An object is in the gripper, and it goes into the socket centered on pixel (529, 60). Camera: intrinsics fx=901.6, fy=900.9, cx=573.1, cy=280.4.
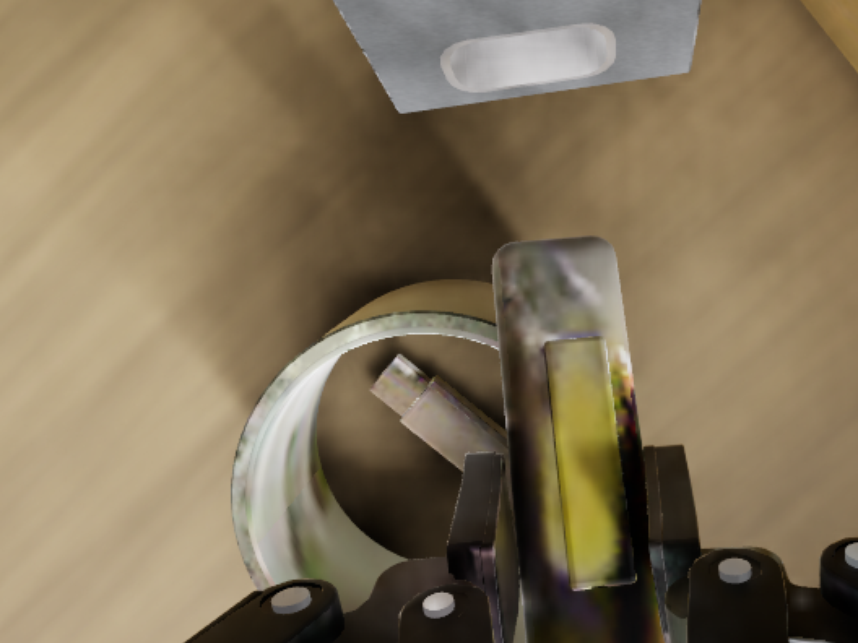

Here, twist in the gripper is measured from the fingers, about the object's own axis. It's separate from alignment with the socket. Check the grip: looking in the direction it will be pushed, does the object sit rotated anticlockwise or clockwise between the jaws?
It sits rotated clockwise between the jaws.
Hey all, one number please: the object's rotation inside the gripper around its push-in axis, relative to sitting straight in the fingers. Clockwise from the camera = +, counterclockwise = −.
8°
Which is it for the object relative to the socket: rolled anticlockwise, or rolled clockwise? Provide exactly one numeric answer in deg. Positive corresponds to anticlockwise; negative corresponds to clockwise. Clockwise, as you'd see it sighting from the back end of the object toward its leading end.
-8
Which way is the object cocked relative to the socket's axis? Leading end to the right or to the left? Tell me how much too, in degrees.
1° right
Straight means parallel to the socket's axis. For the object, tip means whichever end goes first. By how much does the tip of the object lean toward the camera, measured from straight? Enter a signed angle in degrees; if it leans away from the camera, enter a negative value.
-5°
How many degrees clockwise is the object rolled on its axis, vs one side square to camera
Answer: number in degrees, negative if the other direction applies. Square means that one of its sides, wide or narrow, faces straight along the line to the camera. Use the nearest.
5
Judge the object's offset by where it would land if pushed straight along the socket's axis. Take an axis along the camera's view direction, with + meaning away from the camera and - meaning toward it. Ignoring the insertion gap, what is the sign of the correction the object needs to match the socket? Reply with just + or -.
-
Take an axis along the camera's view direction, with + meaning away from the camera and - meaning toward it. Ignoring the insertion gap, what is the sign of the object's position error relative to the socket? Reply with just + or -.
+
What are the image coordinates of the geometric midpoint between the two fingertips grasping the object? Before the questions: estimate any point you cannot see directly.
(580, 487)
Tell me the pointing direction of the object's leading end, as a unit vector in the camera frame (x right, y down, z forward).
[-0.11, -0.94, 0.32]
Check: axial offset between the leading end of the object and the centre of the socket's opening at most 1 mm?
no
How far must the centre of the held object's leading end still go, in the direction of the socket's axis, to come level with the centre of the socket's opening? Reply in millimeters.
31.1 mm
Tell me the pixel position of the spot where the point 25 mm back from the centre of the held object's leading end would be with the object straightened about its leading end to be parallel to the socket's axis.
(566, 364)
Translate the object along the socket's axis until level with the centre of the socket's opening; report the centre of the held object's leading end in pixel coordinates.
(533, 105)
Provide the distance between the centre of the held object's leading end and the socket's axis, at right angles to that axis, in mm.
20.3
